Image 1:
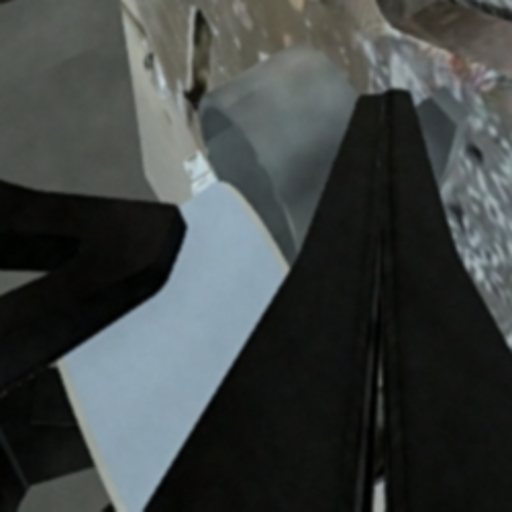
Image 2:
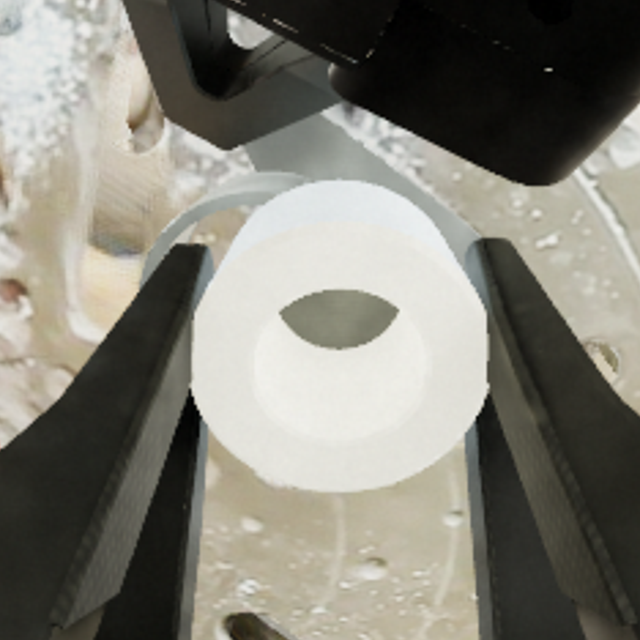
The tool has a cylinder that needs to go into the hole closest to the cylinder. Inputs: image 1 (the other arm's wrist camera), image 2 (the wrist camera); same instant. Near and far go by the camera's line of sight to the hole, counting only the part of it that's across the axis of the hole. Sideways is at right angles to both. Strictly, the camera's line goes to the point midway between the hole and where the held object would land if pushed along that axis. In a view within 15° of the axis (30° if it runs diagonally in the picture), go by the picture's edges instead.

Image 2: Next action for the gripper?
Tilt the cylinder's rear end 3° left, pivoting on its leading end. Move the cylinder 9.9 mm left and 8.4 mm away from the camera. Then slide it straight in.
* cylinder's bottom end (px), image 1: (264, 257)
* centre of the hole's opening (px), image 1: (243, 187)
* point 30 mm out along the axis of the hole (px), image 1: (80, 306)
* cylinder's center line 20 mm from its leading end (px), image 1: (164, 349)
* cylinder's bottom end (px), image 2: (338, 289)
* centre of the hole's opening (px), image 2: (260, 313)
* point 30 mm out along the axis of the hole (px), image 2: (222, 388)
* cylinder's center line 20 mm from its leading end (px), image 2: (339, 333)
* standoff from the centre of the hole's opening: 1.6 mm
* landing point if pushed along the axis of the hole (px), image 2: (339, 286)
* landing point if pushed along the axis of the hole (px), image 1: (271, 251)
